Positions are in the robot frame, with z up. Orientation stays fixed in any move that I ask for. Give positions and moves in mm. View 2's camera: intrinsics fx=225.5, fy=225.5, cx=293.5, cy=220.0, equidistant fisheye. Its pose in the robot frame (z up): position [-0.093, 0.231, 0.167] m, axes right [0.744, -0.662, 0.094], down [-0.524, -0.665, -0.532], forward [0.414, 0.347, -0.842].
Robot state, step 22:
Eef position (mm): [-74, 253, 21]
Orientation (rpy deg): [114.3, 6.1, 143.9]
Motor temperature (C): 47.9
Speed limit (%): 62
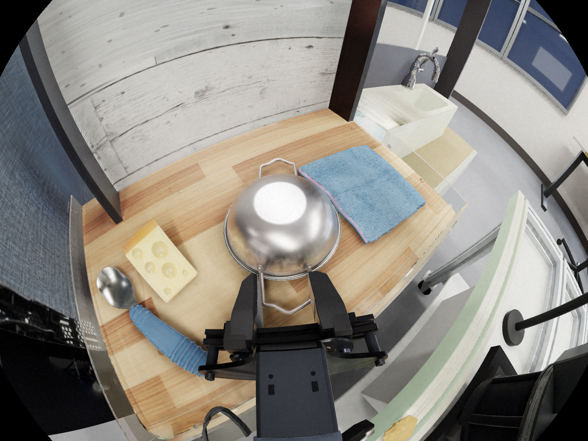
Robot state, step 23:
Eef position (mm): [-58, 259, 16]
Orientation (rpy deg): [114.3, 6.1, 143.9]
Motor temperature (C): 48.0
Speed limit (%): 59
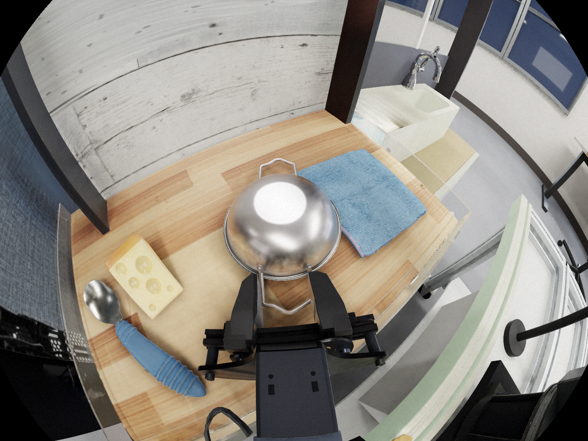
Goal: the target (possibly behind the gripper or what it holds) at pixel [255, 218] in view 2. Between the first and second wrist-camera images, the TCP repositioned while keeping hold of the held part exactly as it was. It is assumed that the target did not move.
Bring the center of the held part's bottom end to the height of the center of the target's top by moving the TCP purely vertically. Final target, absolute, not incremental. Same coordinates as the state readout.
[-58, 259, 6]
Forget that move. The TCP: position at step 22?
[-74, 253, 21]
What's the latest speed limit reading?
59%
